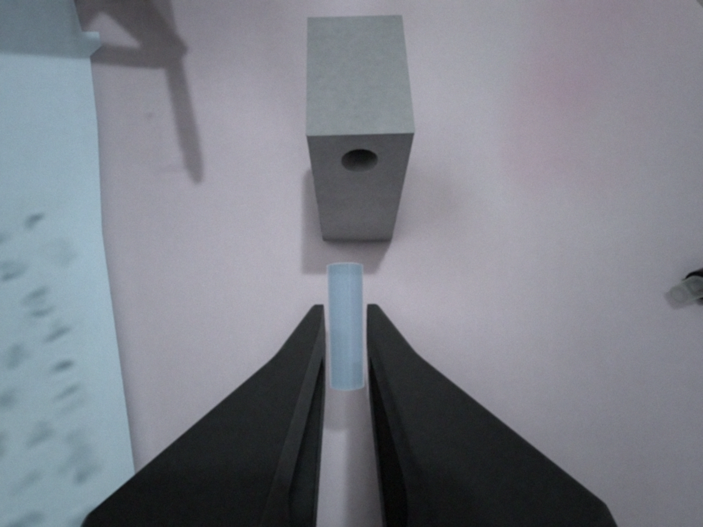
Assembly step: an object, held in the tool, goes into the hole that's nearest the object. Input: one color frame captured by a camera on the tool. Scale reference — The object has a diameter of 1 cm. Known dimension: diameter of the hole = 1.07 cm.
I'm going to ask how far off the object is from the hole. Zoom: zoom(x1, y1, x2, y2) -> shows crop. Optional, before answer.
zoom(140, 110, 500, 470)
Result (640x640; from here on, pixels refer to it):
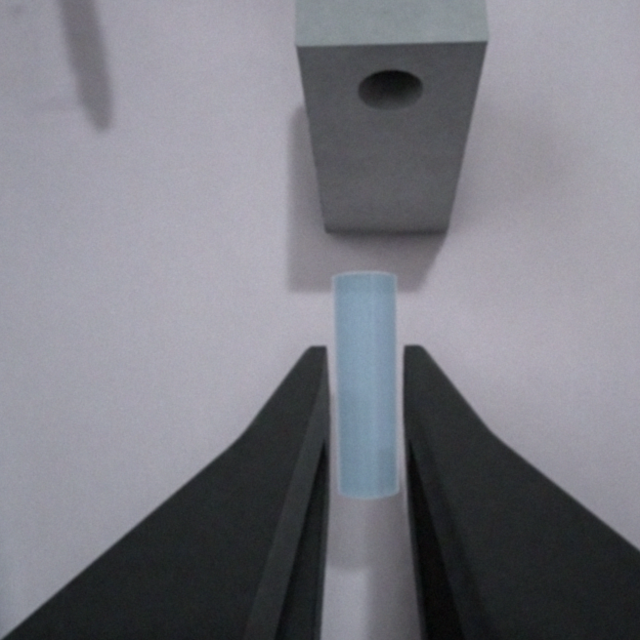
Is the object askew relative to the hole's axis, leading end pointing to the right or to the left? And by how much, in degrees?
Right, 1°
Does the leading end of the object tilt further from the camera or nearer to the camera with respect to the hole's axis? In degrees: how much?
Nearer, 17°
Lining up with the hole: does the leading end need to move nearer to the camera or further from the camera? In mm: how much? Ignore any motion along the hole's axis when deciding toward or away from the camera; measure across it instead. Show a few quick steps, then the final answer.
Leading end at (364, 272), hole at (390, 90)
Gap along the axis ≈ 27.6 mm
Pushed straight in, it lands at (360, 123)
Its miss has a component of 31.4 px further from the camera
Scale that way ≈ 3.56 px/mm
Offset = 31.4 / 3.56 = 8.8 mm
Final answer: Nearer, 8.8 mm
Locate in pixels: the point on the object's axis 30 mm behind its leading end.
(367, 468)
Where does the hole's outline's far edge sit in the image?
(390, 110)
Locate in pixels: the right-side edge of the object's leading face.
(396, 272)
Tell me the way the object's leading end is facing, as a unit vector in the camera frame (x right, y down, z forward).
[-0.02, -1.00, 0.09]
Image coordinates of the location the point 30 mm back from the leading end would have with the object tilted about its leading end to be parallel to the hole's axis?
(369, 470)
